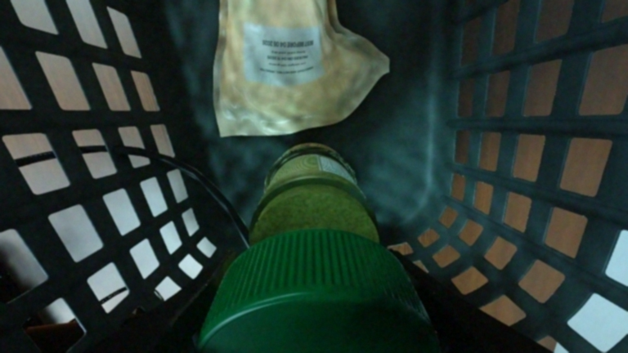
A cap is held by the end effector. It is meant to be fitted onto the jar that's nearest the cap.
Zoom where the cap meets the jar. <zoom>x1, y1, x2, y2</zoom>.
<zoom>170, 43, 480, 353</zoom>
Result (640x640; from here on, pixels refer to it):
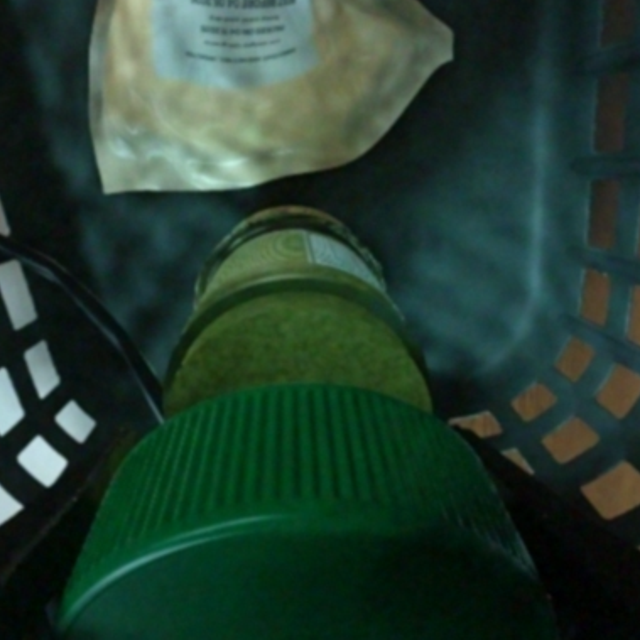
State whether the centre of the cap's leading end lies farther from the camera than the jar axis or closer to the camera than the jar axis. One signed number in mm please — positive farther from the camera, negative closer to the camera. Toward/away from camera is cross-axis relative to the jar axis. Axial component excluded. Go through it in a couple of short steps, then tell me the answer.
Leading end at [300, 536], jar at [299, 435]
Gap along the axis ≈ 20.7 mm
Pushed straight on, it lands at [298, 452]
Its miss has a component of 17.1 px farther from the camera
Scale that way ≈ 3.81 px/mm
Offset = 17.1 / 3.81 = 4.5 mm
So: 4.5
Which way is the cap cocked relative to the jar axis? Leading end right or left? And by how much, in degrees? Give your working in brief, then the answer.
Leading end at [300, 536]
10 mm back along its center line: [302, 601]
If it were straight, that would be at [302, 597]
The difference has a component of 0.5 px right
At about 6.67 px/mm, that's 0.5 / 6.67 = 0.1 mm
Its rear end leans asin(0.1 / 10) = 1° that way, so its leading end points left
So: 1 degree left
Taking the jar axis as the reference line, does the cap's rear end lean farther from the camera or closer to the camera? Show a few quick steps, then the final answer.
If it were straight, the cap would be seen about 50° from end-on
It's seen about 56° from end-on
Its rear end leans 56 - 50 = 6° farther from the camera, so its leading end points closer to the camera
So: farther
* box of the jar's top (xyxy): [162, 309, 434, 538]
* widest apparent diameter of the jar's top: 272 px
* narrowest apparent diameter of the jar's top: 229 px
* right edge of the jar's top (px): [434, 431]
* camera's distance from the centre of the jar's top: 9.6 cm
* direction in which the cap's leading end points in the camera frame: [-0.02, -0.39, 0.92]
